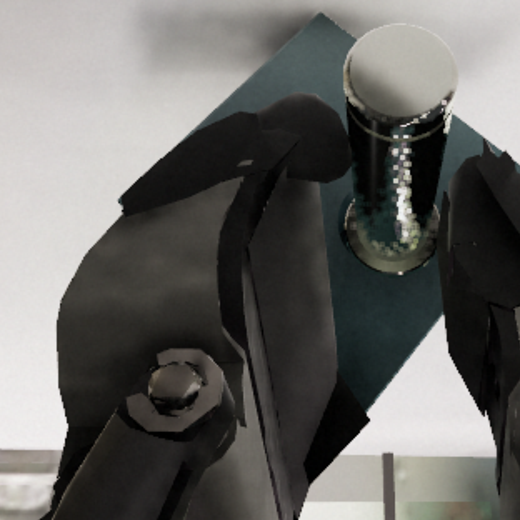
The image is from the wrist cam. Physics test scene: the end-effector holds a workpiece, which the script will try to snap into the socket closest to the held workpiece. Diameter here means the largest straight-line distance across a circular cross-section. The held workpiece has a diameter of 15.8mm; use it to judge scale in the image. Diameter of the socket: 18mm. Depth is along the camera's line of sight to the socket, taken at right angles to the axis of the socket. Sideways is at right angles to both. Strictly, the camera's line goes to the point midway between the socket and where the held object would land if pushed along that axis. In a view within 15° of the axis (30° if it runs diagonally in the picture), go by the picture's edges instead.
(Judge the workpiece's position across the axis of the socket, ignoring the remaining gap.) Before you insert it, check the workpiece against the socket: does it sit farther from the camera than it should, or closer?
Closer

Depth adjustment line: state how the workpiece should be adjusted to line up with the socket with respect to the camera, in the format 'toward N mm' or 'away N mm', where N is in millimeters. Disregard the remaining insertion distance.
away 6.7 mm

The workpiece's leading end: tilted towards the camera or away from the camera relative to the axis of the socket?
away

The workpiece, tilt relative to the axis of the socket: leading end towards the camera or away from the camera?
away

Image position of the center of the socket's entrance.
(385, 222)

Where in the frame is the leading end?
(392, 230)

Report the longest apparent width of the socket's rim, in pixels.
96 px

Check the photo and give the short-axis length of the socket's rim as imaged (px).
91 px

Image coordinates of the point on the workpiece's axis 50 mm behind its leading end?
(399, 104)

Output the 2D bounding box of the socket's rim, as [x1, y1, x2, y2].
[338, 177, 432, 269]

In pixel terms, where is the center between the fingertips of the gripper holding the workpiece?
(391, 194)

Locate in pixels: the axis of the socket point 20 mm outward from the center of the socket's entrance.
(397, 185)

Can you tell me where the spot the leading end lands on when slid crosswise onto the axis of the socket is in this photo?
(395, 191)

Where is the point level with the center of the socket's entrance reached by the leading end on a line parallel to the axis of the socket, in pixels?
(382, 258)
